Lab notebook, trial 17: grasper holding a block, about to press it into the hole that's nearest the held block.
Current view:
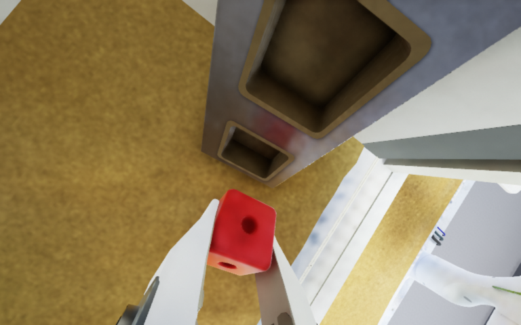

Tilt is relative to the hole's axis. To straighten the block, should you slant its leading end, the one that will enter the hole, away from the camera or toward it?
toward

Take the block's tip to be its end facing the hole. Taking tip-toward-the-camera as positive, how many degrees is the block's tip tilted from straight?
-13 degrees

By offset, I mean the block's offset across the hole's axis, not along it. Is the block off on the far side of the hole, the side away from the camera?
Yes

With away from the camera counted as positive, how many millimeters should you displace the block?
-15.2 mm

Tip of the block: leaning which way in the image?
Left

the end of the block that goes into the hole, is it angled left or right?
left

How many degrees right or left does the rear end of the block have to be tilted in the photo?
5° left.

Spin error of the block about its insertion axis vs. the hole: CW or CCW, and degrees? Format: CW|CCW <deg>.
CW 5

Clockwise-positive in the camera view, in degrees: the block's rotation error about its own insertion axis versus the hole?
5°

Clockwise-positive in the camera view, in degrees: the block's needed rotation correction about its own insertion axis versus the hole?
-5°

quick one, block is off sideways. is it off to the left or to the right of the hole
to the right

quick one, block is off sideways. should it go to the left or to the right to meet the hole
to the left

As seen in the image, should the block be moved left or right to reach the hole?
Left
